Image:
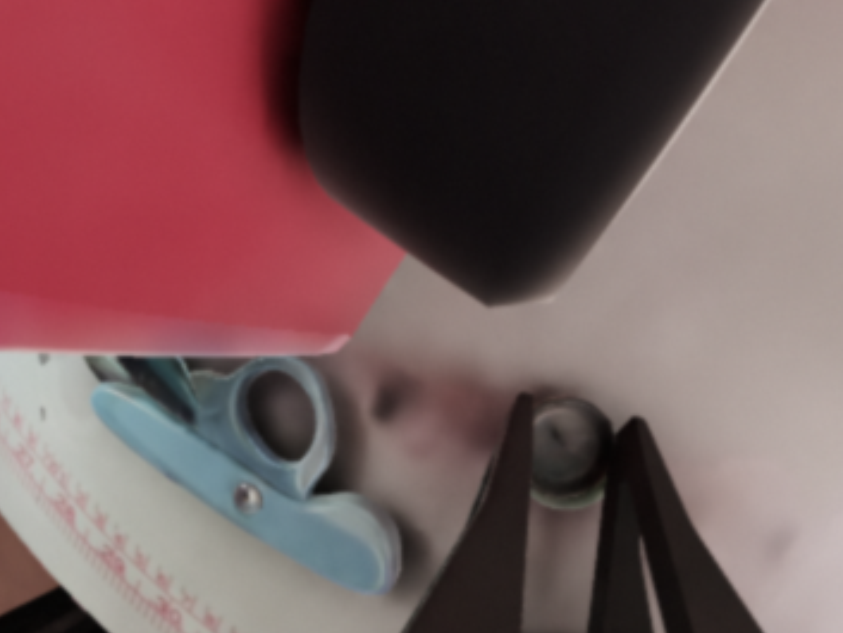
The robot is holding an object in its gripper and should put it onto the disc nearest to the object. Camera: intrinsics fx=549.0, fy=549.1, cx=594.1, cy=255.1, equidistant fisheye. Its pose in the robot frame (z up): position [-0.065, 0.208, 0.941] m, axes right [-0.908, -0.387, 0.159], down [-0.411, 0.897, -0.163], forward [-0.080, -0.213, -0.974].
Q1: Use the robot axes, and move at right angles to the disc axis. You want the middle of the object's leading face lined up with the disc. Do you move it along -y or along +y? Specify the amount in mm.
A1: +y, 2.9 mm
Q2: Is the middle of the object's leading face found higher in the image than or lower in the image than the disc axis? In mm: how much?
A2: higher, 4.0 mm
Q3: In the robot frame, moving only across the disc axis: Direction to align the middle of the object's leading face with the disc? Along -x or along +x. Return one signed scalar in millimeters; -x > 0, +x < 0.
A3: +3.4
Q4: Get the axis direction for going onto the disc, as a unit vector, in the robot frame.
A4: [0.00, 0.00, -1.00]
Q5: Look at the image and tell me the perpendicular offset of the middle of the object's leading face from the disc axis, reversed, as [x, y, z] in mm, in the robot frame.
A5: [-3.4, 2.9, 0.0]
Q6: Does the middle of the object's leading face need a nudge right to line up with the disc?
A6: yes
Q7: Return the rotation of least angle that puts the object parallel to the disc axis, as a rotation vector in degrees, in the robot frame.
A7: [2, 6, 0]
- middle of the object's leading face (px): (563, 446)
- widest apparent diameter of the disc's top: 110 px
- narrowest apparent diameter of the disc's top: 104 px
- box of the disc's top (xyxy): [513, 403, 623, 510]
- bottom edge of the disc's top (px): (569, 510)
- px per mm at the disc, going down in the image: 3.6
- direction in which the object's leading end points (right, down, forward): [-0.25, 0.09, 0.96]
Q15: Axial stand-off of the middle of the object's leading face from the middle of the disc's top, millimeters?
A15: Can't tell exactly when looking along the axis: roughly 0 to 8 mm. A look from the side would settle it.
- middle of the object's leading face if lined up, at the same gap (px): (570, 460)
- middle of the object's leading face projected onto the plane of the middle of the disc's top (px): (561, 443)
